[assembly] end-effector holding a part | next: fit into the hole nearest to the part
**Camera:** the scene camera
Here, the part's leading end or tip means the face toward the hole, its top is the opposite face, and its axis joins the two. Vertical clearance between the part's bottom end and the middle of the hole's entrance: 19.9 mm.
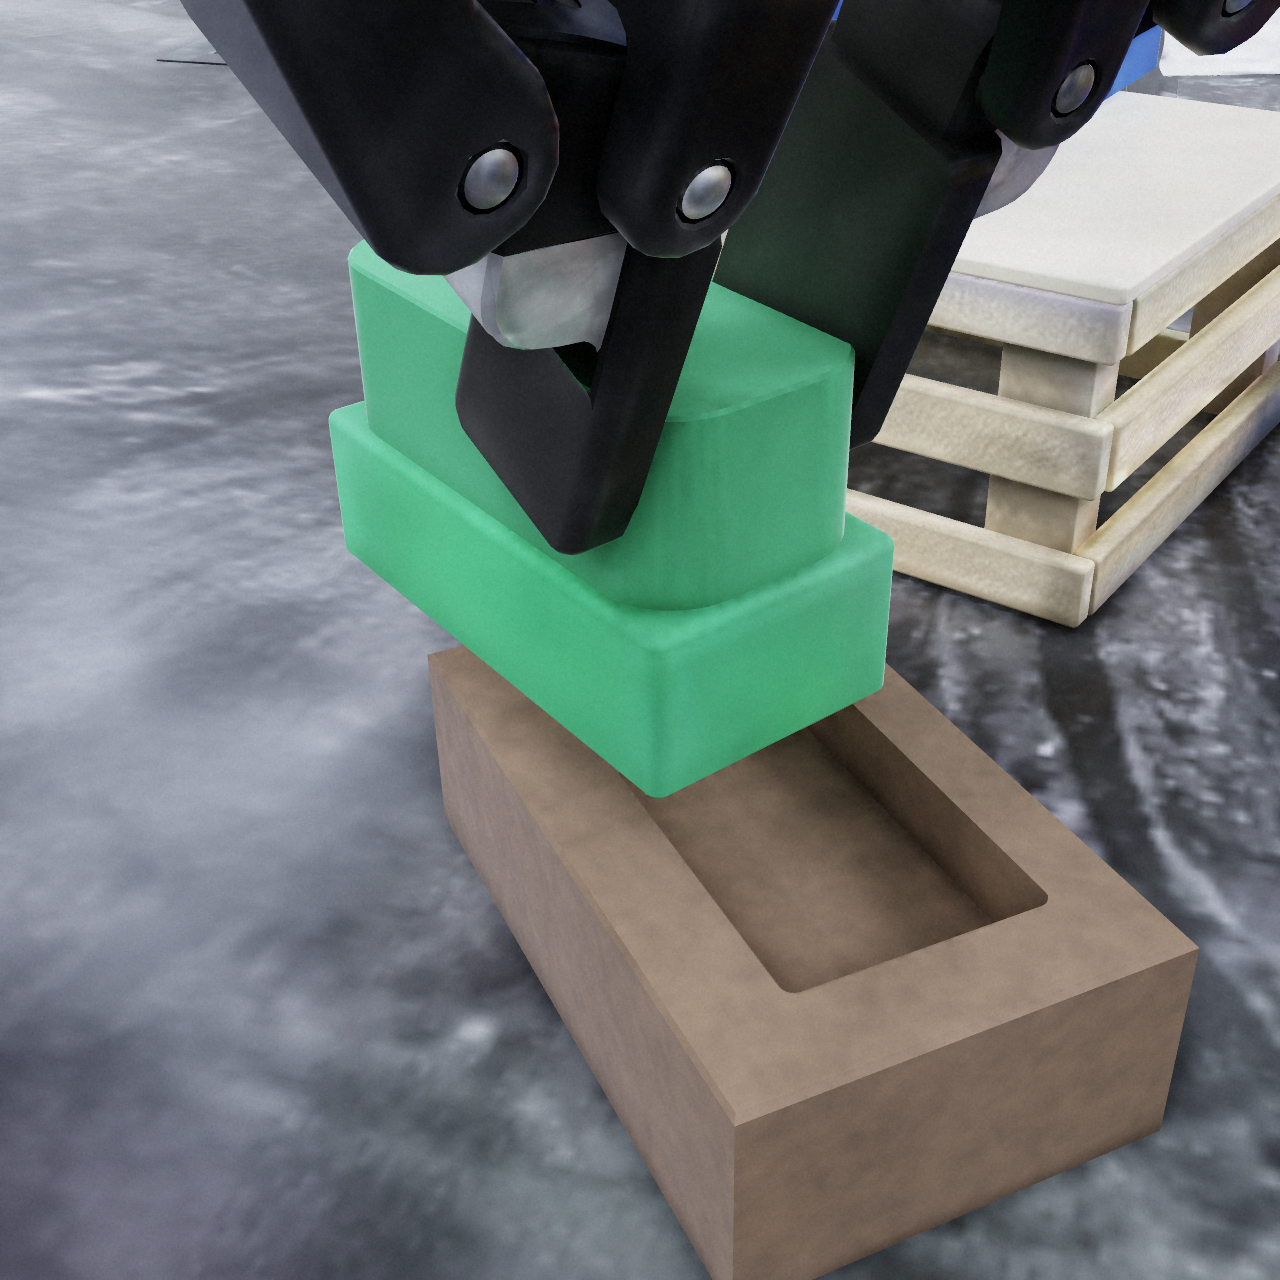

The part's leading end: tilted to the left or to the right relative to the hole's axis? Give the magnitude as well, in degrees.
Left, 0.4°
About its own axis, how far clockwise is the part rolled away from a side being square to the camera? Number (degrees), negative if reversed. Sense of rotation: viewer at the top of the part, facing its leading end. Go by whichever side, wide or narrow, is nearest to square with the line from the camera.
-34.8
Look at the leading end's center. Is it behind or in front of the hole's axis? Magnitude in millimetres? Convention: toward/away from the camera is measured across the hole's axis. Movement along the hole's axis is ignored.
Behind, 5.4 mm
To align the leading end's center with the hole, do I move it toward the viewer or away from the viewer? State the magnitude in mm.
Toward, 5.4 mm
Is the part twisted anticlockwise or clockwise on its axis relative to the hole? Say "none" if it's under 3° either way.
Anticlockwise
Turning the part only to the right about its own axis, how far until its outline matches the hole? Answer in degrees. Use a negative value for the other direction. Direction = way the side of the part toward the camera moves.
-12.6
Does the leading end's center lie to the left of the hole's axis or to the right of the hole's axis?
Left
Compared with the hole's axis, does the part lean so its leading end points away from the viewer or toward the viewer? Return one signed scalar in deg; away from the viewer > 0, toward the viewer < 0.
1.5
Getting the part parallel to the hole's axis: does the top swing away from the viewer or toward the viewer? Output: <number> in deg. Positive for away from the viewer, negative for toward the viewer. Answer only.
1.5
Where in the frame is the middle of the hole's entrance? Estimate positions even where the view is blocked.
[775, 778]
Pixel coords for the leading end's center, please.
[595, 611]
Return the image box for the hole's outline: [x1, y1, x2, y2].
[546, 619, 1054, 997]
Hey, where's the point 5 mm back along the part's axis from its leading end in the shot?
[594, 574]
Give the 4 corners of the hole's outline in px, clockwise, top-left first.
[546, 678], [766, 619], [1054, 901], [786, 997]
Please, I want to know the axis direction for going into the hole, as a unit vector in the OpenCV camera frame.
[0.02, 0.85, 0.53]
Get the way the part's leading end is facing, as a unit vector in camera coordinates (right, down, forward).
[0.02, 0.83, 0.55]
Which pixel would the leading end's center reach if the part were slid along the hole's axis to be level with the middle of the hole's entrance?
[601, 752]
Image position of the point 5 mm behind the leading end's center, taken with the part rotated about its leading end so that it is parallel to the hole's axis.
[593, 574]
